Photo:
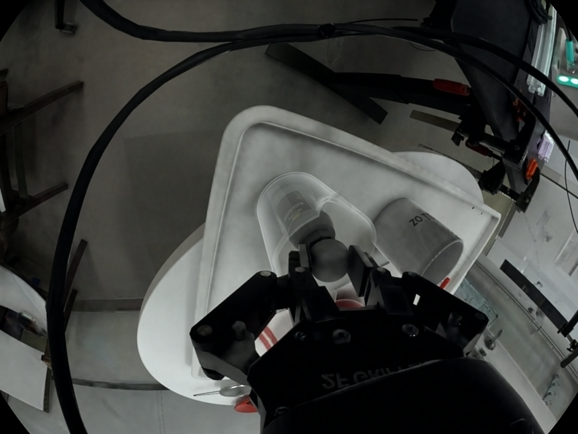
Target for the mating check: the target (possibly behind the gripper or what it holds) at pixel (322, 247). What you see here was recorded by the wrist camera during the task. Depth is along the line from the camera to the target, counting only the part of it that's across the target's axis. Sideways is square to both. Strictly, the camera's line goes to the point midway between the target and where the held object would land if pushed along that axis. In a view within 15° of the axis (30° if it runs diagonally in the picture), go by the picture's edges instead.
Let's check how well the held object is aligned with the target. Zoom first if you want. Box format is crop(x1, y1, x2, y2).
crop(280, 200, 380, 300)
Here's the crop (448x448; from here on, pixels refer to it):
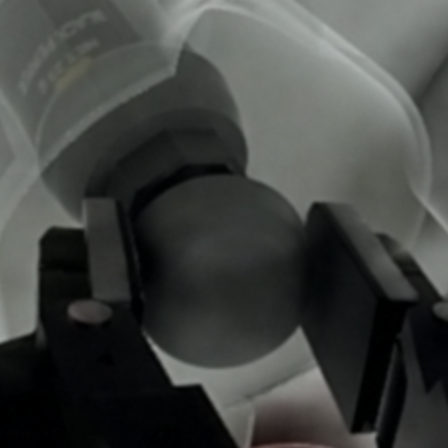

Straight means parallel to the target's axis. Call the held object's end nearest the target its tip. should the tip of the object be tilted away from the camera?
no

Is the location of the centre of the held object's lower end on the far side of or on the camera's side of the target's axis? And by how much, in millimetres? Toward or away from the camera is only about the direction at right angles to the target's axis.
2.2 mm to the far side

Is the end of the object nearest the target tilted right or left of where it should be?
right

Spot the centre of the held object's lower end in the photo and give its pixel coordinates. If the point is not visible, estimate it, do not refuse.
(215, 263)

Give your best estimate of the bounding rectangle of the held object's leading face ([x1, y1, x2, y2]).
[120, 175, 308, 345]

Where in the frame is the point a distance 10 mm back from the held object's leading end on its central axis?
(226, 292)

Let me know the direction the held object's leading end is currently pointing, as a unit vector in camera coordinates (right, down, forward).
[0.00, -0.27, 0.96]

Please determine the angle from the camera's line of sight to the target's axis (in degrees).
48

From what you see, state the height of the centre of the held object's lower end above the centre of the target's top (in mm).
10.5

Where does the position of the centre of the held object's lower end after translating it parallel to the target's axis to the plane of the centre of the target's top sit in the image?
(189, 224)
